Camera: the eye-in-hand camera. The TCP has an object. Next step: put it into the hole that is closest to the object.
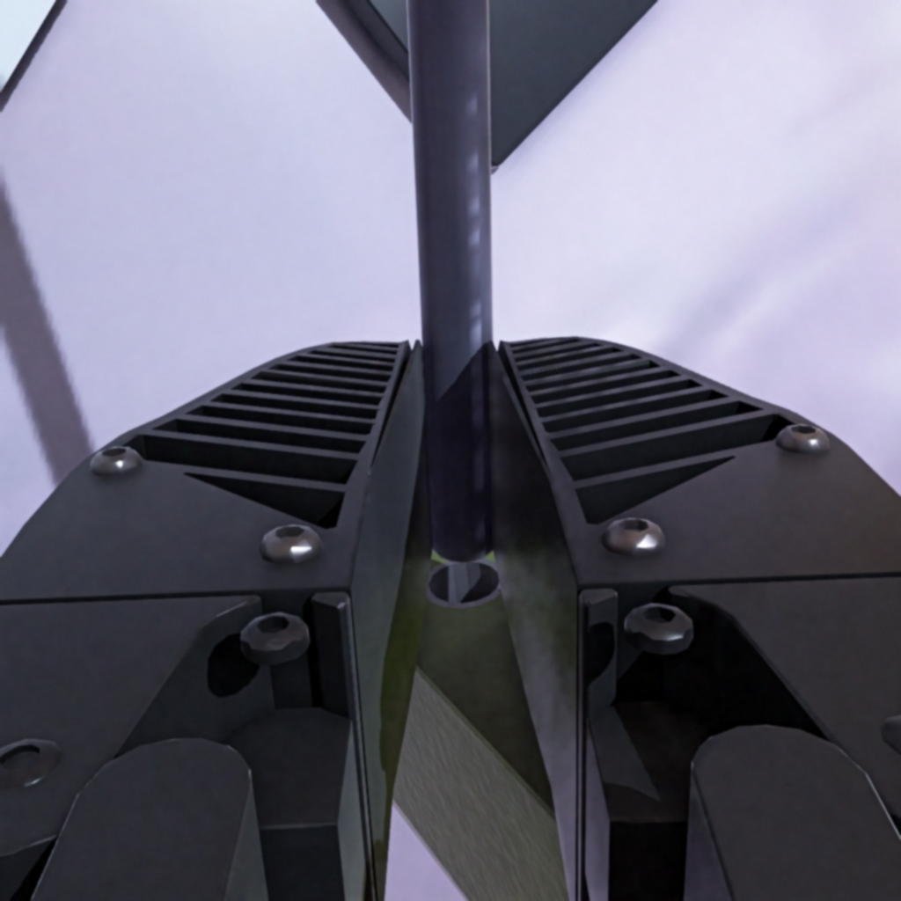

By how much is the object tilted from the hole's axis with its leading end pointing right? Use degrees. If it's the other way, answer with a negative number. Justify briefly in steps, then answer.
Leading end at (463, 549)
50 mm back along its center line: (451, 123)
If it were straight, that would be at (412, 129)
The difference has a component of 39.5 px right
At about 9.9 px/mm, that's 39.5 / 9.9 = 4.0 mm
Its rear end leans asin(4.0 / 50) = 5° that way, so its leading end points left
Answer: -5
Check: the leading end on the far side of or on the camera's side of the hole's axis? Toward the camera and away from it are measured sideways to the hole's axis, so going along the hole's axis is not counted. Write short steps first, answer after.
Leading end at (463, 549), hole at (464, 581)
Gap along the axis ≈ 7.8 mm
Pushed straight in, it lands at (469, 601)
Its miss has a component of 20.4 px towards the camera
Scale that way ≈ 4.55 px/mm
Offset = 20.4 / 4.55 = 4.5 mm
Answer: Camera's side
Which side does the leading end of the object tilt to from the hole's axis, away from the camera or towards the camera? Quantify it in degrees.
Towards, 3°
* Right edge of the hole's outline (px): (499, 577)
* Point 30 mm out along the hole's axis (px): (438, 369)
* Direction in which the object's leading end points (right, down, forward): [0.03, 0.91, 0.41]
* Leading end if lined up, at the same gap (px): (458, 530)
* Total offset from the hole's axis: 4.5 mm
